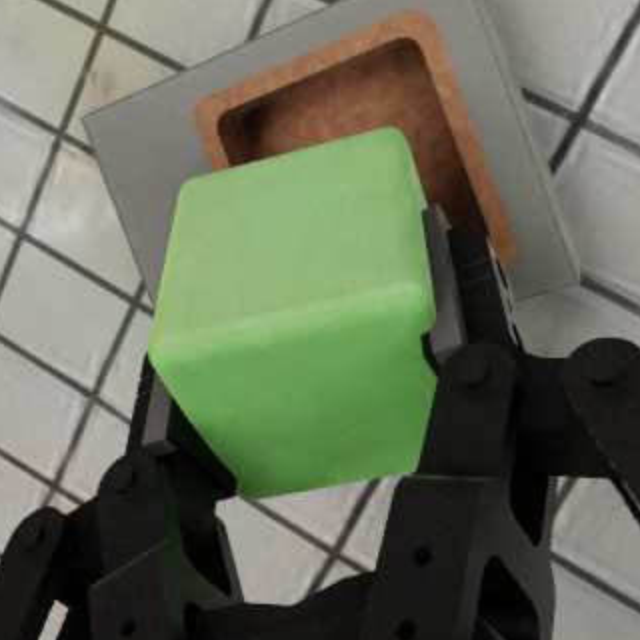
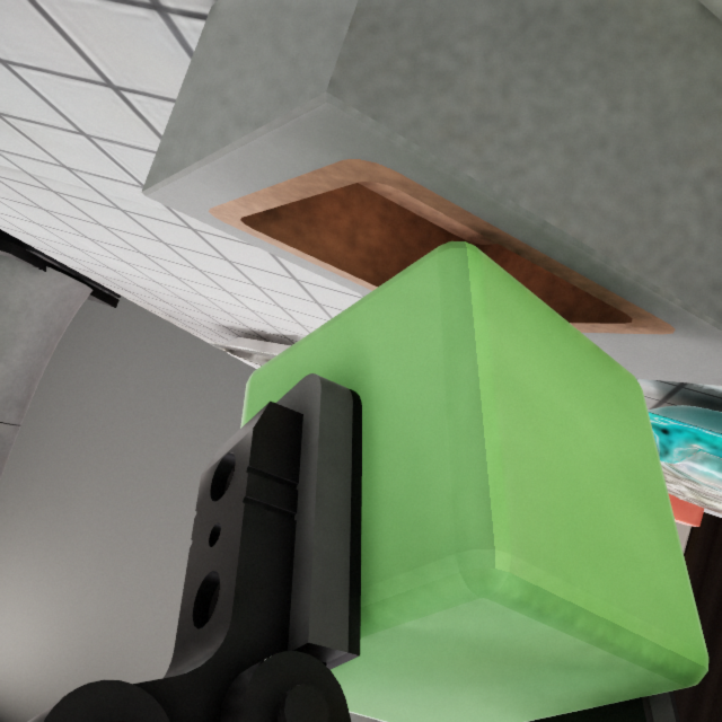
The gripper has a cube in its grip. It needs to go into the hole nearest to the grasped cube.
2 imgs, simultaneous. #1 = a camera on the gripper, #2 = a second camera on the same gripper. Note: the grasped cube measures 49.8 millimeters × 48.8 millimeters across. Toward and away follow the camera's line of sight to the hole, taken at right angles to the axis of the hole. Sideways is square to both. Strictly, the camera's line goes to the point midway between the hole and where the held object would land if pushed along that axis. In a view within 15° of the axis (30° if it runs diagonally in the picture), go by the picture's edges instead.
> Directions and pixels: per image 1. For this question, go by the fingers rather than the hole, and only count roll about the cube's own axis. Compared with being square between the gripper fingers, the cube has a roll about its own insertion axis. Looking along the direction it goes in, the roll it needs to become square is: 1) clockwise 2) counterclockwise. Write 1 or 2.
2
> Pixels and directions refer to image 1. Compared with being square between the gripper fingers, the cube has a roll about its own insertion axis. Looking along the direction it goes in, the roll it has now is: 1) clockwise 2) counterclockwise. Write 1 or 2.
1
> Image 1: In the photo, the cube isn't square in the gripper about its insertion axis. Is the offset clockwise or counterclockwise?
Clockwise
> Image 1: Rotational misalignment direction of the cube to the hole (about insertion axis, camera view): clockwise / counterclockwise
clockwise
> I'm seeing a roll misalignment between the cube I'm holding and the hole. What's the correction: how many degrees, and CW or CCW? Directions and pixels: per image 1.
8° CCW
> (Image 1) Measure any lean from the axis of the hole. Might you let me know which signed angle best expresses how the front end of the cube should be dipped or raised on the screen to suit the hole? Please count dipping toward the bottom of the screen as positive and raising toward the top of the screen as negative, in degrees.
+35°
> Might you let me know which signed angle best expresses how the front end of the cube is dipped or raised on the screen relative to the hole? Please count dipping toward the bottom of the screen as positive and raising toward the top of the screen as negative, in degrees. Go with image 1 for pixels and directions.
-35°
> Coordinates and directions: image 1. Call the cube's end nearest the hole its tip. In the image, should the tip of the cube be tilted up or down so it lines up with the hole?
down
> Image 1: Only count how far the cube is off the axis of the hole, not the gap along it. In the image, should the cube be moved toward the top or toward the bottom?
Top
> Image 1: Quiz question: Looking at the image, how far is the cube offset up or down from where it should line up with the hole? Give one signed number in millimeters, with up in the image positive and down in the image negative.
-7.8 mm
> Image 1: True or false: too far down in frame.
True
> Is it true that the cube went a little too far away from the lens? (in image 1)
Yes
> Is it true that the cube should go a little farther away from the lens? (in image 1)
No
